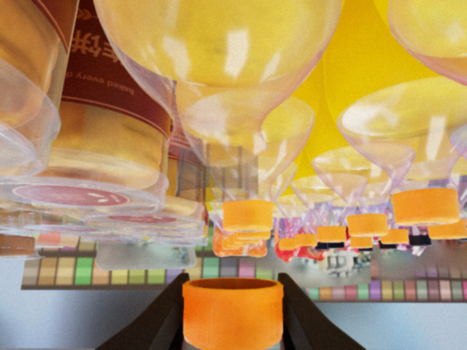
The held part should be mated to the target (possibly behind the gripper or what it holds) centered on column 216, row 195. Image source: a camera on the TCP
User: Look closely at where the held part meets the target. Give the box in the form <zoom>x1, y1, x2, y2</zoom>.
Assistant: <zoom>90, 110, 330, 350</zoom>
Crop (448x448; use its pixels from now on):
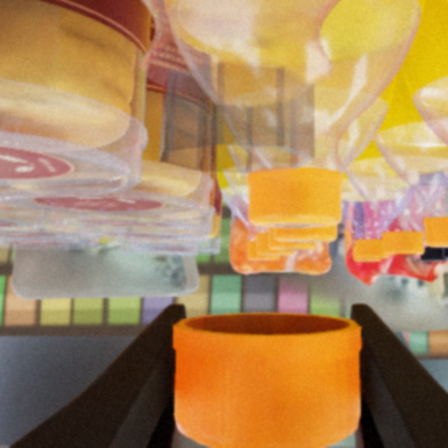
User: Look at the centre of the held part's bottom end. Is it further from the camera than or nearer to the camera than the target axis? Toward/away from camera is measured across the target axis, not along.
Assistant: Further
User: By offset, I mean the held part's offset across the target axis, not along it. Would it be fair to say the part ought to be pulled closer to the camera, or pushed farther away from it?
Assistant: pulled
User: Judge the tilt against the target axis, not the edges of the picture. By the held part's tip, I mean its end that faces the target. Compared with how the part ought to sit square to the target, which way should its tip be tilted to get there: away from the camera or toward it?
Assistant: Away from the camera
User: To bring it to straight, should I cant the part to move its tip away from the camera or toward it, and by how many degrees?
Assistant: Tip away from the camera, 3°
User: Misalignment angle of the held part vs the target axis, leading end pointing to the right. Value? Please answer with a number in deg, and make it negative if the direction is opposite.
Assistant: 0
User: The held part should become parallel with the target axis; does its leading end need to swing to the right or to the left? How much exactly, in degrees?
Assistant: 0°
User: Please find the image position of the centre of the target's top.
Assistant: [235, 159]
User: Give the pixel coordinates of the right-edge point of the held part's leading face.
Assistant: [360, 323]
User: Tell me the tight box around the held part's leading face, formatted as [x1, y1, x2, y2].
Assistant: [173, 312, 362, 336]
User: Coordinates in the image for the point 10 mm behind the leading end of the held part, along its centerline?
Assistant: [267, 386]
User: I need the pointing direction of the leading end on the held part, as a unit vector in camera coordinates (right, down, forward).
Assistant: [0.00, -0.98, 0.20]
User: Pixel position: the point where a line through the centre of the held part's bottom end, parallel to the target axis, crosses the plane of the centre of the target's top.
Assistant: [268, 168]
